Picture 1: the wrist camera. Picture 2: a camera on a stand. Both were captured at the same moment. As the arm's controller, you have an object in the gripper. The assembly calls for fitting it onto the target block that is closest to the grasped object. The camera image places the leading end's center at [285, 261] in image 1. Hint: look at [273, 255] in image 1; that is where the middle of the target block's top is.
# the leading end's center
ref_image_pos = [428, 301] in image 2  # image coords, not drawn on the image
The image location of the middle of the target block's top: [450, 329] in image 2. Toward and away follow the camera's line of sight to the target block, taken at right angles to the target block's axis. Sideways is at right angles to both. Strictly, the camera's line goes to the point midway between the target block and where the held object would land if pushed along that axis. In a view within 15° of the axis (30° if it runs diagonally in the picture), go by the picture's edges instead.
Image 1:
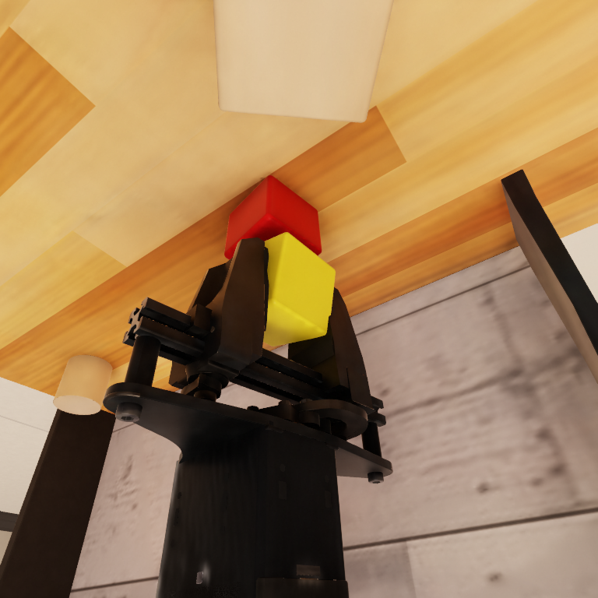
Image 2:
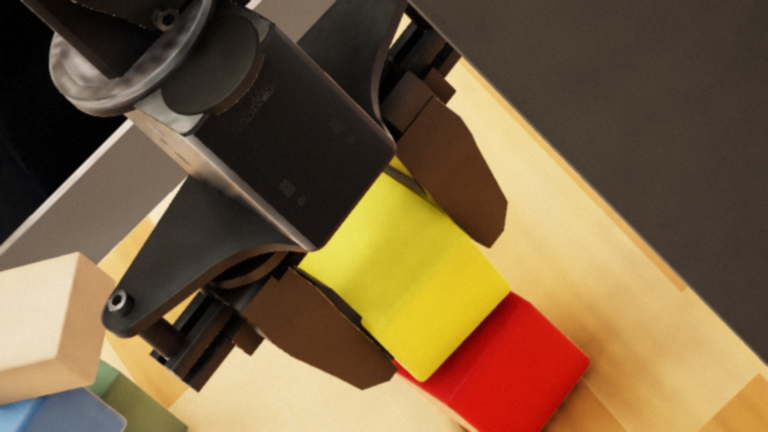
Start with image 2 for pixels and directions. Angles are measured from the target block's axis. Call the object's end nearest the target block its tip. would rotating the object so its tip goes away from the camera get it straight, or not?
no
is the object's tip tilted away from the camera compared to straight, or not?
yes
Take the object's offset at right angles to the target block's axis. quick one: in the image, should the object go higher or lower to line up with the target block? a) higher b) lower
b
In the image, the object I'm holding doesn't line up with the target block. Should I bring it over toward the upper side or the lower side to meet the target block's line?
lower
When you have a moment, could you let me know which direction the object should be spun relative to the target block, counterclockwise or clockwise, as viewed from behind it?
Counterclockwise
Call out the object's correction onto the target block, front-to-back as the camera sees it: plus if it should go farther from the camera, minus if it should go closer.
-5.4 mm
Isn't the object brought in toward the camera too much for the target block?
No
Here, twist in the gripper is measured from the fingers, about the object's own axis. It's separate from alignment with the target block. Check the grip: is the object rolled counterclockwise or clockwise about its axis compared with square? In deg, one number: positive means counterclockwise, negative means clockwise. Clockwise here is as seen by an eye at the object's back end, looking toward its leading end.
-6
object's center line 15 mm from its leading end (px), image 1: [279, 294]
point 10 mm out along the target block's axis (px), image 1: [273, 273]
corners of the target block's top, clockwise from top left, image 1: [222, 257], [268, 215], [323, 253], [277, 288]
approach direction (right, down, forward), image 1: [-0.04, -0.77, 0.64]
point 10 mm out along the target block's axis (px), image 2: [426, 307]
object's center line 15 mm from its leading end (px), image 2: [404, 274]
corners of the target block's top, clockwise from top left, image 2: [453, 255], [528, 300], [448, 405], [375, 356]
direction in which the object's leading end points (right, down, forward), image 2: [0.37, 0.42, 0.83]
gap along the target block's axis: 6.1 mm
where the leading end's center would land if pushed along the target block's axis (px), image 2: [442, 314]
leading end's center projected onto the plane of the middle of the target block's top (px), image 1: [285, 250]
